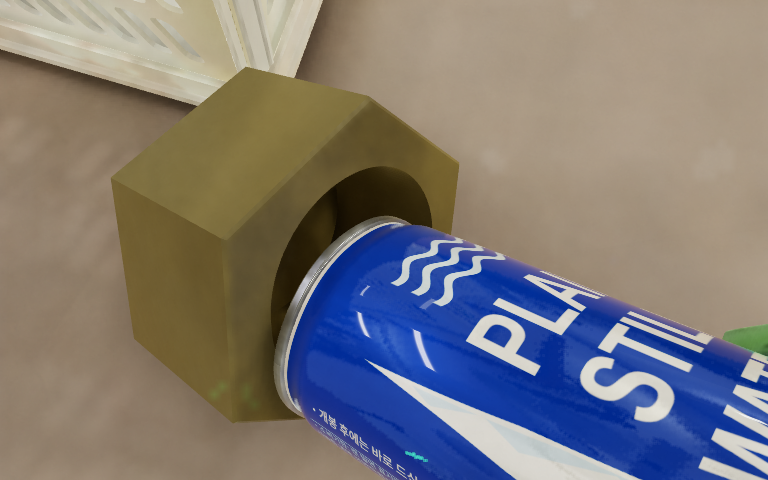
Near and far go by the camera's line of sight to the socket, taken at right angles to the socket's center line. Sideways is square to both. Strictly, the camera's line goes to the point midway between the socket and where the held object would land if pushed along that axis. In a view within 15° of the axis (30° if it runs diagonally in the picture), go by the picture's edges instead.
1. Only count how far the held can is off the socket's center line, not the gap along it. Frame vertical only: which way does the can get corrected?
Toward the top
